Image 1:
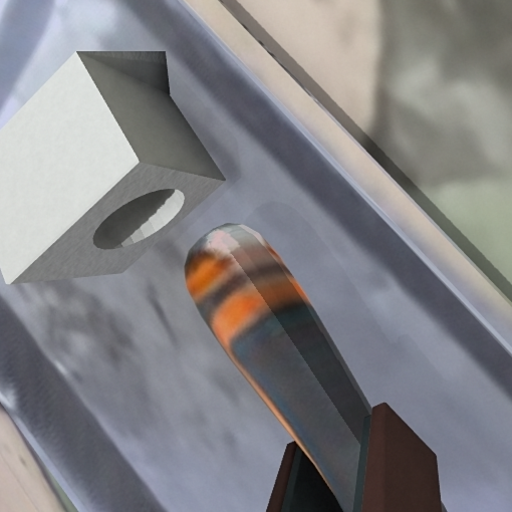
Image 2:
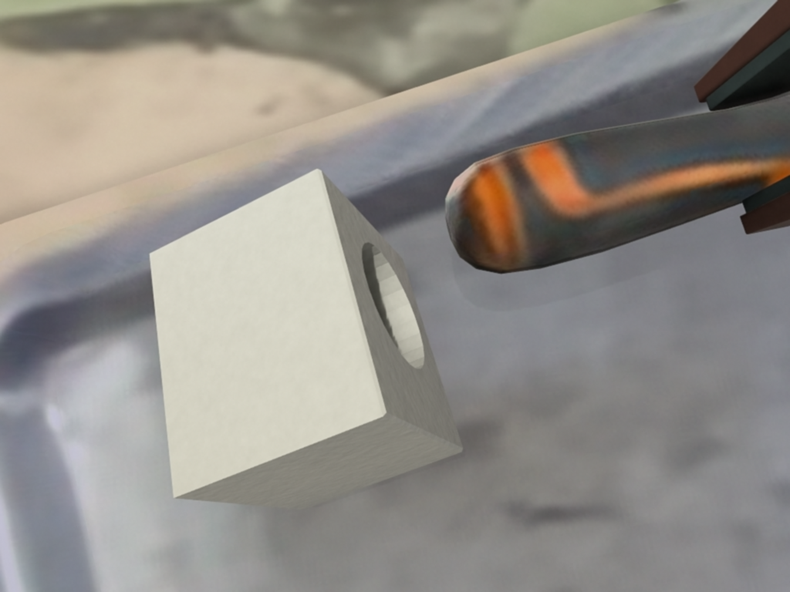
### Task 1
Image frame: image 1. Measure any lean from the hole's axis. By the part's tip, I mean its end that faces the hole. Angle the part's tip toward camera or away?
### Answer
away
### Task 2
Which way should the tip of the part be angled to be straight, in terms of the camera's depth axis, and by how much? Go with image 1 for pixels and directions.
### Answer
Away from the camera, 14.0°
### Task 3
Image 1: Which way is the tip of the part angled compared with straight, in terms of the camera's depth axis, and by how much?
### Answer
Toward the camera, 14.0°
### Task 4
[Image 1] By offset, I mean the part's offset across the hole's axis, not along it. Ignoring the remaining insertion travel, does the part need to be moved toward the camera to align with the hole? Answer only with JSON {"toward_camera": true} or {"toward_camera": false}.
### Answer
{"toward_camera": false}
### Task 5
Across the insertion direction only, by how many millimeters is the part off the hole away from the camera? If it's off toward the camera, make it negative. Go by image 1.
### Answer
-3.5 mm
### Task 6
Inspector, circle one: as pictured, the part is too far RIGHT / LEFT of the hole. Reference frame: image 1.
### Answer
Right
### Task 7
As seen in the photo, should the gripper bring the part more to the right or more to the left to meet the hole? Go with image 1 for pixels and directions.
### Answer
It should bring it more to the left.
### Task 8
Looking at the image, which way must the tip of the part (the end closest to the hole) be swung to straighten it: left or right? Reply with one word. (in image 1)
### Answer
right
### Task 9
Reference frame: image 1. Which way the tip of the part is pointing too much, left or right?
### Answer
It points too much to the left.
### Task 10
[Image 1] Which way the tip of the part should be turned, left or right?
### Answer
It should be turned to the right.
